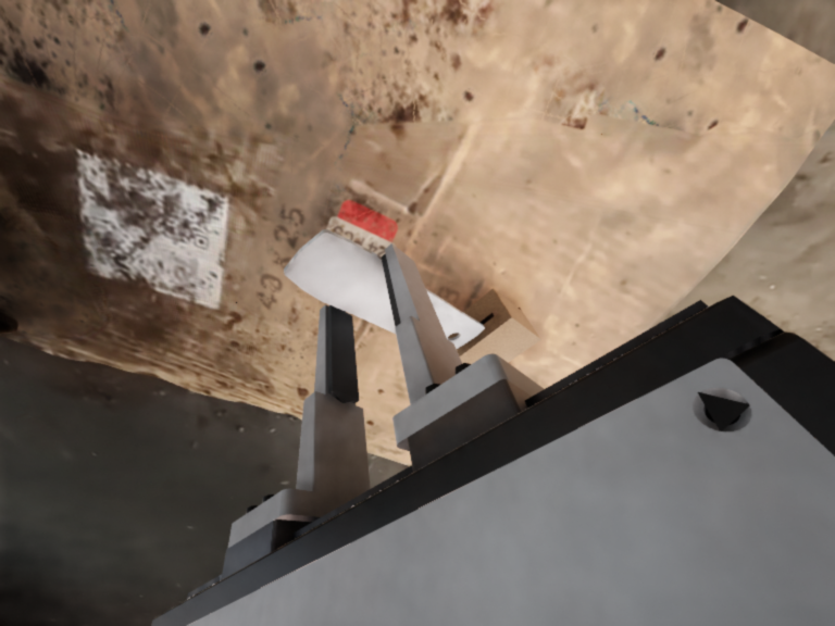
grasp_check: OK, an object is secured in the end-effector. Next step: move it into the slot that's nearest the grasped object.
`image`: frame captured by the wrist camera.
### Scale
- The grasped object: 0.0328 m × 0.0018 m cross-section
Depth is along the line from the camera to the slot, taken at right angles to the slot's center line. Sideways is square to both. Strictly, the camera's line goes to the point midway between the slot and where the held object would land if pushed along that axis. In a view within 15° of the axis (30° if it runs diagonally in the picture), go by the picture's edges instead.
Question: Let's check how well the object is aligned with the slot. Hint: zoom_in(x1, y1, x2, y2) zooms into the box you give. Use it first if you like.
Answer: zoom_in(250, 180, 520, 450)
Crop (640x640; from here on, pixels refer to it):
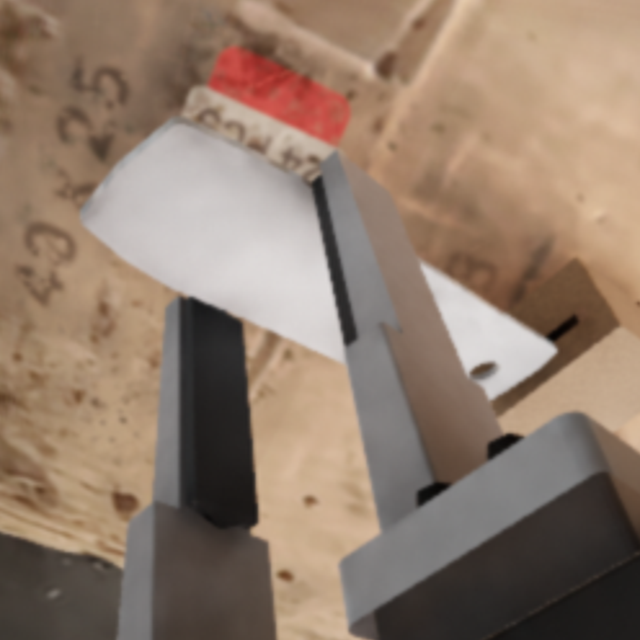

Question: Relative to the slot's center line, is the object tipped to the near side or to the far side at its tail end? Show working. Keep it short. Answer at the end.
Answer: Leading end at (510, 385)
50 mm back along its center line: (400, 324)
If it were straight, that would be at (381, 315)
The difference has a component of 19.4 px to the near side
At about 2.99 px/mm, that's 19.4 / 2.99 = 6.5 mm
Its tail end leans asin(6.5 / 50) = 7° that way, so its leading end points to the far side
Answer: Near side

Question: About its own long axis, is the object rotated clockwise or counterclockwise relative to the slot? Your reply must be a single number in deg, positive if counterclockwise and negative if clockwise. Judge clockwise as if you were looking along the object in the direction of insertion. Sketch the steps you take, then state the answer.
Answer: Across its leading end, its midline runs from (475, 406) to (545, 362)
Matched to the slot, that would run from (476, 408) to (544, 360)
So it's rolled about 3° clockwise
Answer: -3
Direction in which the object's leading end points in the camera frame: [0.58, 0.33, 0.75]
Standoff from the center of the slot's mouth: 3.2 mm
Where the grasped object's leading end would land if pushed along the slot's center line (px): (516, 388)
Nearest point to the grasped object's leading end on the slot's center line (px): (520, 353)
